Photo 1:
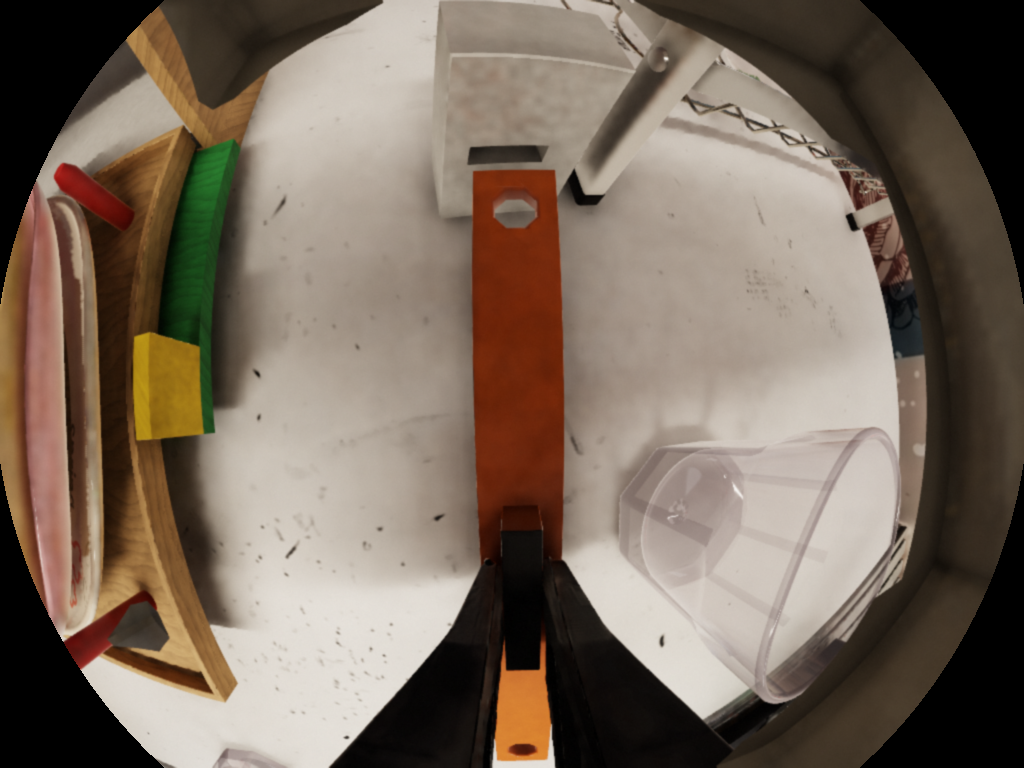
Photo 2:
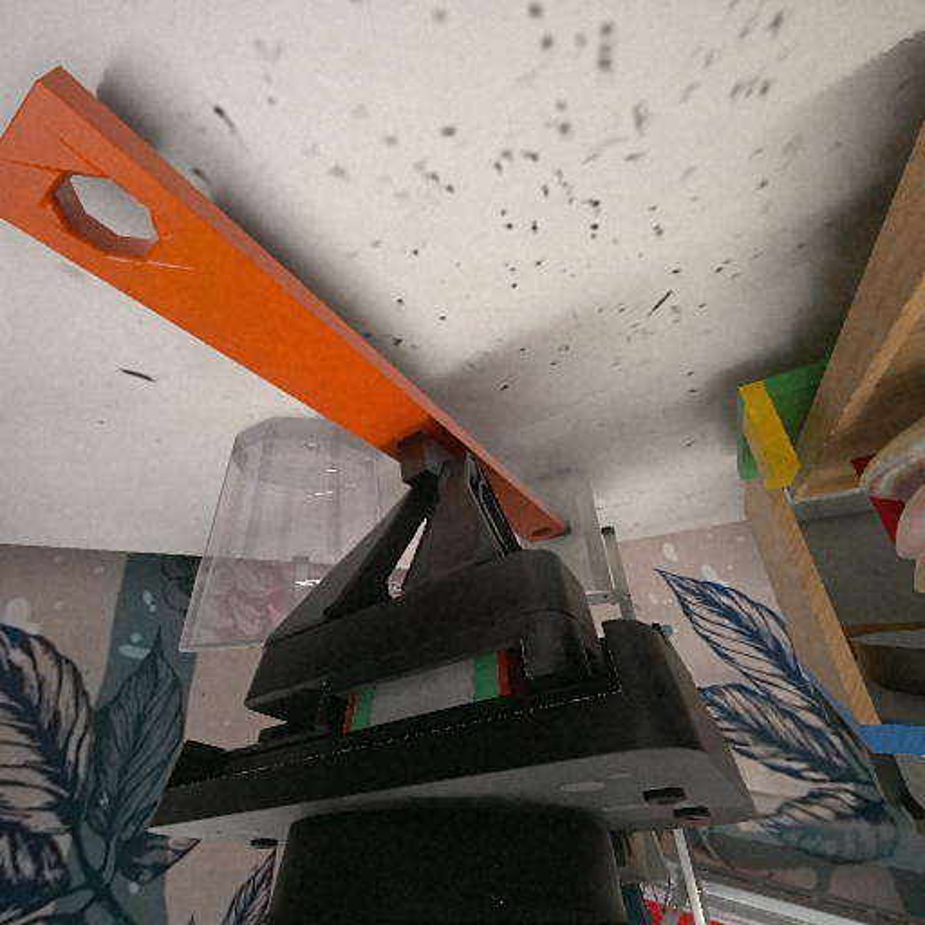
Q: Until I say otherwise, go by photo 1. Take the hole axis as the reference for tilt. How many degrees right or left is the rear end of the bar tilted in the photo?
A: 11° left.

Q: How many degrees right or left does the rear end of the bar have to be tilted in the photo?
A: 11° right.

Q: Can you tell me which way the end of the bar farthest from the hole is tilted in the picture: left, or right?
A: Left

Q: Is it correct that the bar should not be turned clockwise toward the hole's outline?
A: No

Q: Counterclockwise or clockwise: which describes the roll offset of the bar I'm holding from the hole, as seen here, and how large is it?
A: Counterclockwise, 12°.

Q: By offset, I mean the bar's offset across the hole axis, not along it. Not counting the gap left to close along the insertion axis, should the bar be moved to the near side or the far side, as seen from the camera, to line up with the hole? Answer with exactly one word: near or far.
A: far

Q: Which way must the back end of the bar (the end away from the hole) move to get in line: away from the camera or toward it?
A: Toward it

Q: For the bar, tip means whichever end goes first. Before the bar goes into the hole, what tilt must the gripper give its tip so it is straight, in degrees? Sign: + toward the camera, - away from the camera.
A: -3°

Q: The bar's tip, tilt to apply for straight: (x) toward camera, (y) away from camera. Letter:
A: y
